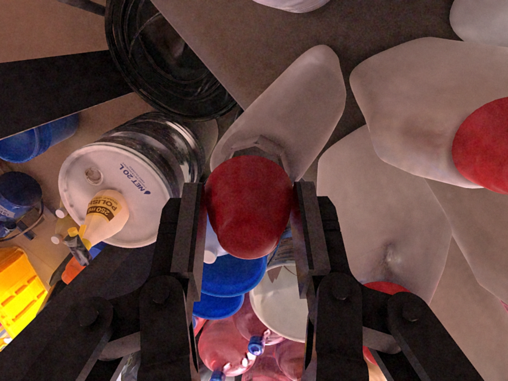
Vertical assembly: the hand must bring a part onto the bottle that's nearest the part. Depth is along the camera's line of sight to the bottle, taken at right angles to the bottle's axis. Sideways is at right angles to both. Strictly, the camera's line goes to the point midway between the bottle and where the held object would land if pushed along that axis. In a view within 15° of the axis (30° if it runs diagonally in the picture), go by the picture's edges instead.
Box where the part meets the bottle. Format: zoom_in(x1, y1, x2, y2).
zoom_in(180, 130, 340, 290)
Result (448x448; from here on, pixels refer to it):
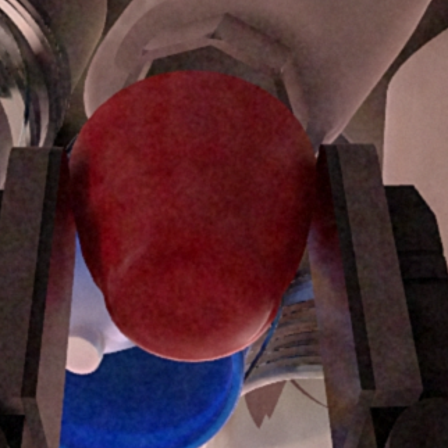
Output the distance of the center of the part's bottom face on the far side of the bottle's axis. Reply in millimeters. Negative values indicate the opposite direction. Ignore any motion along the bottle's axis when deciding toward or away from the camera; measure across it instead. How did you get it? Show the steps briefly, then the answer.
Leading end at [193, 182], bottle at [203, 127]
Gap along the axis ≈ 8.2 mm
Pushed straight on, it lands at [204, 157]
Its miss has a component of 26.6 px further from the camera
Scale that way ≈ 6.07 px/mm
Offset = 26.6 / 6.07 = 4.4 mm
Final answer: +4.4
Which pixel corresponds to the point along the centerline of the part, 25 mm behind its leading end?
[193, 286]
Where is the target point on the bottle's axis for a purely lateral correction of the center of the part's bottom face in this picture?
[191, 151]
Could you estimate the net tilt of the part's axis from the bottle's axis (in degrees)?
12°
